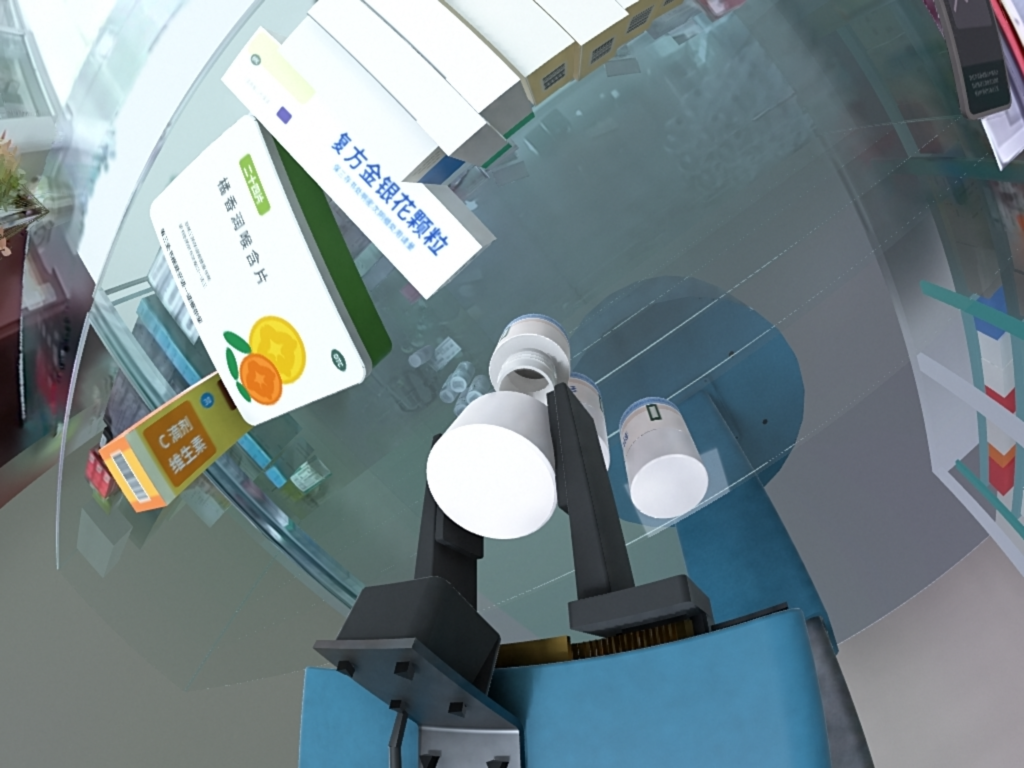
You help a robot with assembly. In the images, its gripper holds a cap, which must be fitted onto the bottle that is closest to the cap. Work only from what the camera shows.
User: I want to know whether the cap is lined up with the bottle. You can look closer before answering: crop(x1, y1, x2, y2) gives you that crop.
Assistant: crop(390, 300, 640, 550)
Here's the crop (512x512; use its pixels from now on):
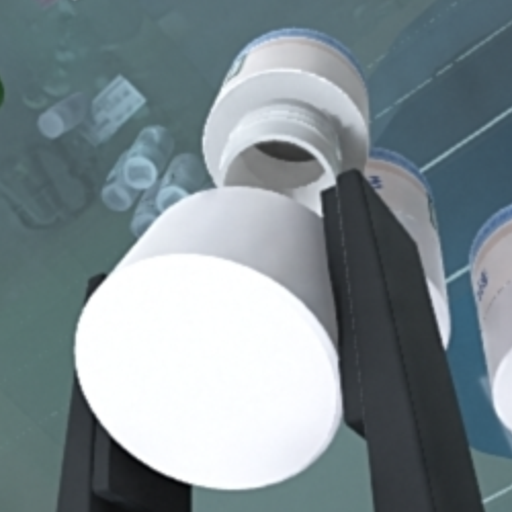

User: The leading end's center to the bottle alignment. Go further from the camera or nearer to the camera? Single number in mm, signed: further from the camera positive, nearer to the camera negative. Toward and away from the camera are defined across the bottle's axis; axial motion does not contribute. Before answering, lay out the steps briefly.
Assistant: Leading end at (248, 298), bottle at (276, 189)
Gap along the axis ≈ 50.3 mm
Pushed straight on, it lands at (276, 176)
Its miss has a component of 13.3 px nearer to the camera
Scale that way ≈ 4.17 px/mm
Offset = 13.3 / 4.17 = 3.2 mm
Answer: 3.2

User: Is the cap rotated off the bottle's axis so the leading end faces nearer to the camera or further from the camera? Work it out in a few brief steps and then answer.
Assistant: If it were straight, the cap would be seen about 33° from end-on
It's seen about 32° from end-on
Its tail end leans 33 - 32 = 1° nearer to the camera, so its leading end points further from the camera
Answer: Further

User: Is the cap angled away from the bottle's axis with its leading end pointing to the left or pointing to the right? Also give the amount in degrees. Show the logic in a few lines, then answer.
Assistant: Leading end at (248, 298)
20 mm back along its center line: (215, 360)
If it were straight, that would be at (232, 368)
The difference has a component of 17.8 px to the left
At about 6.74 px/mm, that's 17.8 / 6.74 = 2.6 mm
Its tail end leans asin(2.6 / 20) = 7° that way, so its leading end points to the right
Answer: Right, 7°
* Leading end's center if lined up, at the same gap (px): (249, 314)
